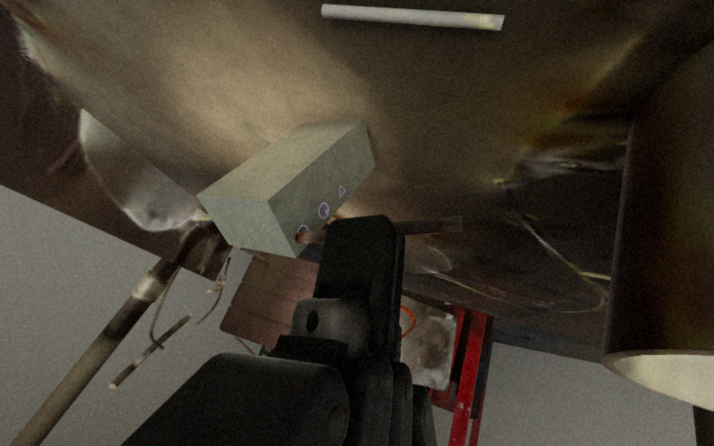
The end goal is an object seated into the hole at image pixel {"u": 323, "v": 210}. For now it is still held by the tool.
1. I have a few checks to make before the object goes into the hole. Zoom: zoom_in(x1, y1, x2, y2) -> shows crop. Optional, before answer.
zoom_in(200, 160, 340, 300)
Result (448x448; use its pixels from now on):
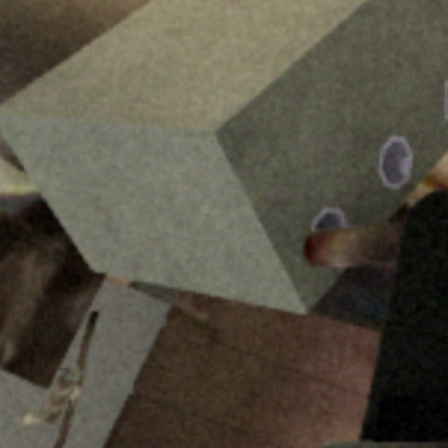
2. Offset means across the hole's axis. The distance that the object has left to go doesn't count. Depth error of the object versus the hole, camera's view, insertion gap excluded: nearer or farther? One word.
nearer
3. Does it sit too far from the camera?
No.
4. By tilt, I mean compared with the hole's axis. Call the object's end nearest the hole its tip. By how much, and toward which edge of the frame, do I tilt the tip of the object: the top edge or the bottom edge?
11° toward the top edge
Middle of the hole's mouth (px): (395, 162)
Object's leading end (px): (315, 249)
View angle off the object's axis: 52 deg
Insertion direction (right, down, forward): [-0.85, -0.09, 0.52]
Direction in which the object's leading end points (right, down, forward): [-0.89, 0.09, 0.45]
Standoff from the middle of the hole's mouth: 5.1 mm
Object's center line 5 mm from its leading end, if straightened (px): (349, 254)
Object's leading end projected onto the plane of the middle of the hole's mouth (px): (282, 243)
